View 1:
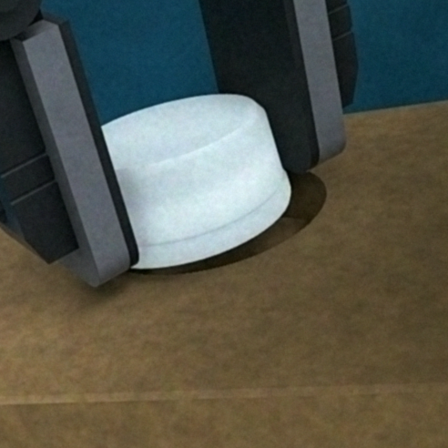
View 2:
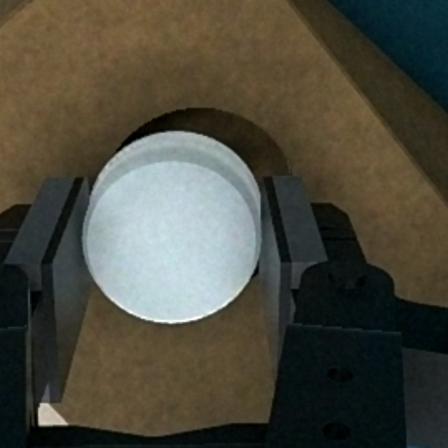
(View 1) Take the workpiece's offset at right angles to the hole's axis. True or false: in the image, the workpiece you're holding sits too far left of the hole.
True
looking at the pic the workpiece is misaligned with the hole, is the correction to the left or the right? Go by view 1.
to the right
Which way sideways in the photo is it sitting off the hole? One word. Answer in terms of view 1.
left
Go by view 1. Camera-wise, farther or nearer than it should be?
Nearer
